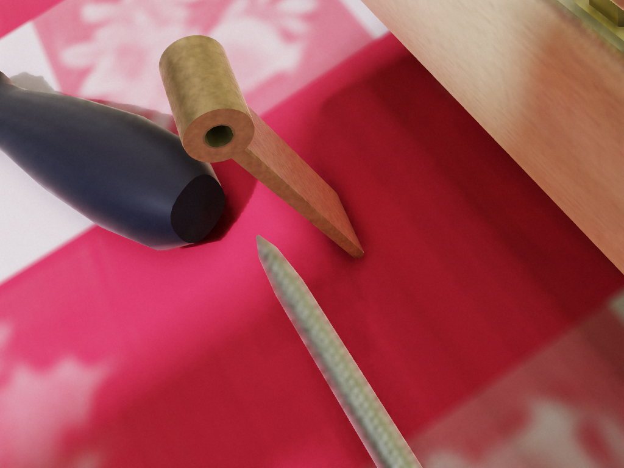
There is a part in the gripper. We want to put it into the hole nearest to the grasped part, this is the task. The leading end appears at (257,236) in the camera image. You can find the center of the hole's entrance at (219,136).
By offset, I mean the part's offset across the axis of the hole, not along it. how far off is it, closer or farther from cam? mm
farther, 2 mm

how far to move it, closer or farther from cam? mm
closer, 2 mm

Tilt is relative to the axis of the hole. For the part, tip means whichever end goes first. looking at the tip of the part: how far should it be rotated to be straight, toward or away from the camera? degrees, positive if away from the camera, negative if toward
-8°

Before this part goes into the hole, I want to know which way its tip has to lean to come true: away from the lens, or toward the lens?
Toward the lens
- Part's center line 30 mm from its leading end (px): (346,380)
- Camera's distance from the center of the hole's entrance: 13.0 cm
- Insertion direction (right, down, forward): [-0.32, -0.76, 0.56]
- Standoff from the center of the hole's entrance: 21 mm
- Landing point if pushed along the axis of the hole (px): (223,141)
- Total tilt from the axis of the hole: 12°
